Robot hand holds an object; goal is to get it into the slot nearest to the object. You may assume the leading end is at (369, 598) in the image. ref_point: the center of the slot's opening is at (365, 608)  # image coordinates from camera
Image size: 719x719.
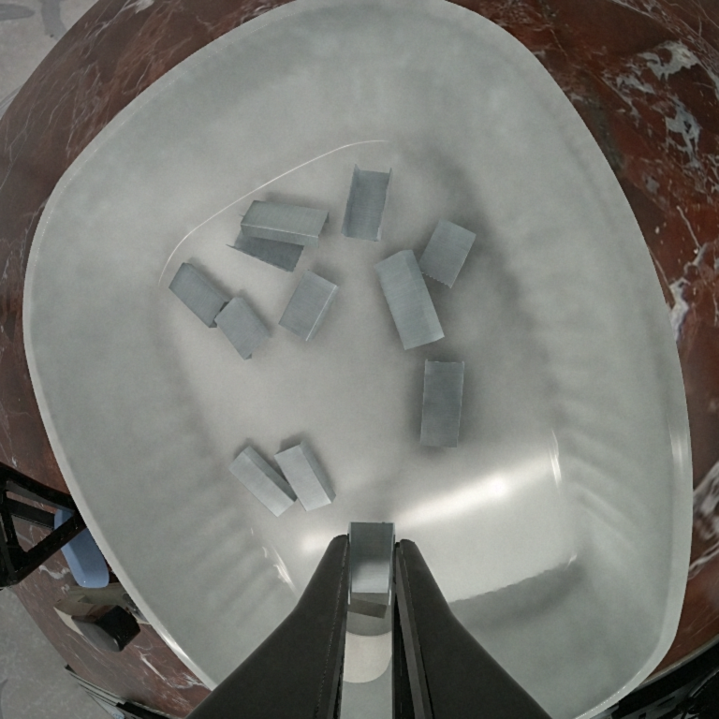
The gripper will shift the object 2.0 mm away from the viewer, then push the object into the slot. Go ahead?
No. Swing the object's tail end 6.1 deg to the right, pivoting on its leading end. Roll it 8.8 deg clockwise, as seen from its tail end. Then make that move, and slide it straight in.

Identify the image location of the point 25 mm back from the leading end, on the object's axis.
(371, 539)

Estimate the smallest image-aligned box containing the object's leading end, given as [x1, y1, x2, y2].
[348, 590, 390, 605]

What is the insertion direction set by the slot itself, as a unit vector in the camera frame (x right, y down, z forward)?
[-0.11, 0.98, 0.14]

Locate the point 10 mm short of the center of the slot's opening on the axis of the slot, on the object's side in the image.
(369, 588)

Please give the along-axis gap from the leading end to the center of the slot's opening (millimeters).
7.5 mm

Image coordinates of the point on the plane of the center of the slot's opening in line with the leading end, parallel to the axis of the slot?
(366, 612)

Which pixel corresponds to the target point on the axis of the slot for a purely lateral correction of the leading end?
(368, 593)
